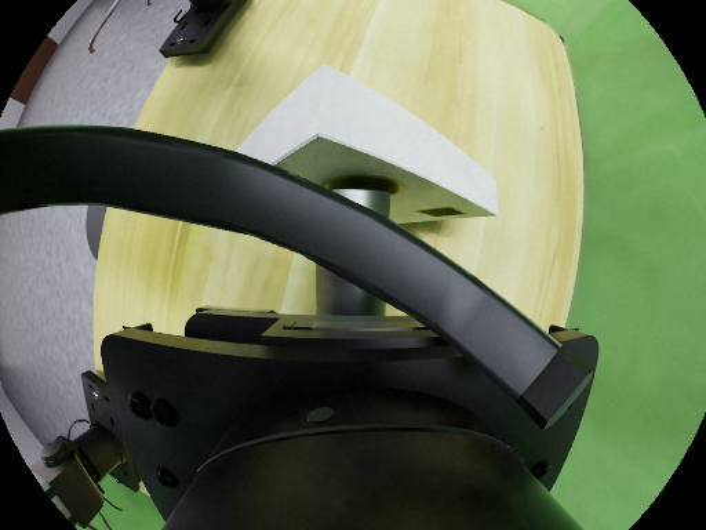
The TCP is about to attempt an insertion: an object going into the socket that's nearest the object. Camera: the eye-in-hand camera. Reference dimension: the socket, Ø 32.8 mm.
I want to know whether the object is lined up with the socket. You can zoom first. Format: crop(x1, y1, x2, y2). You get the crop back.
crop(250, 120, 500, 370)
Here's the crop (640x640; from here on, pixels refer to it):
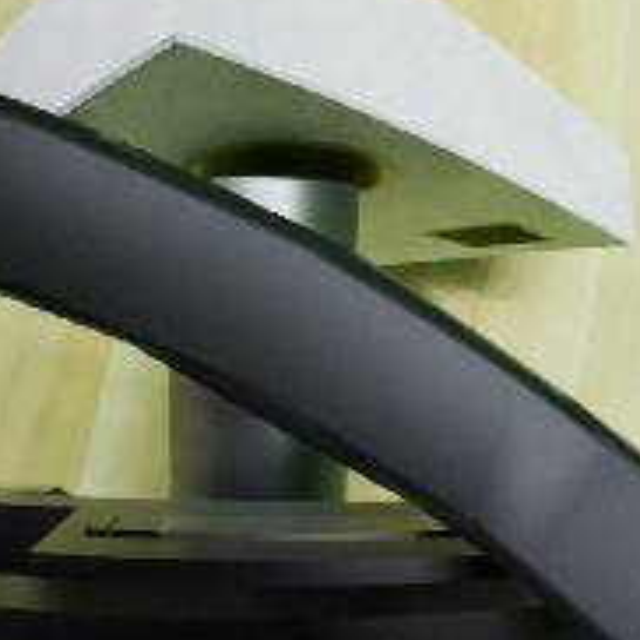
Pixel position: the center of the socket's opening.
[290, 174]
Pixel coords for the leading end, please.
[265, 186]
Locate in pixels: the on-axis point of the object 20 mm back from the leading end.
[262, 304]
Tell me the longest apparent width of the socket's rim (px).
188
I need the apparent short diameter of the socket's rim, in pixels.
51
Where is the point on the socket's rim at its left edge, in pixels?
[196, 173]
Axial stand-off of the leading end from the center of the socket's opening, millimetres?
3.2 mm
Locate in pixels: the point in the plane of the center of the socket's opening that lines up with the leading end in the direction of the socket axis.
[265, 169]
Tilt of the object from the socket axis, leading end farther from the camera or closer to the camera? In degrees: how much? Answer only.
7.5° closer
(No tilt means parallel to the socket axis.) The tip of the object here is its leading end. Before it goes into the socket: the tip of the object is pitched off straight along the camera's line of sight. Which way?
Toward the lens
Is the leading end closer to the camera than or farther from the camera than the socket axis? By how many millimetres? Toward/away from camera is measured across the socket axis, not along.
Hard to tell from this view: probably between 5.0 mm closer and 5.0 mm farther. I'd look again from closer, or from another side.
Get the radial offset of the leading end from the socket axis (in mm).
5.2
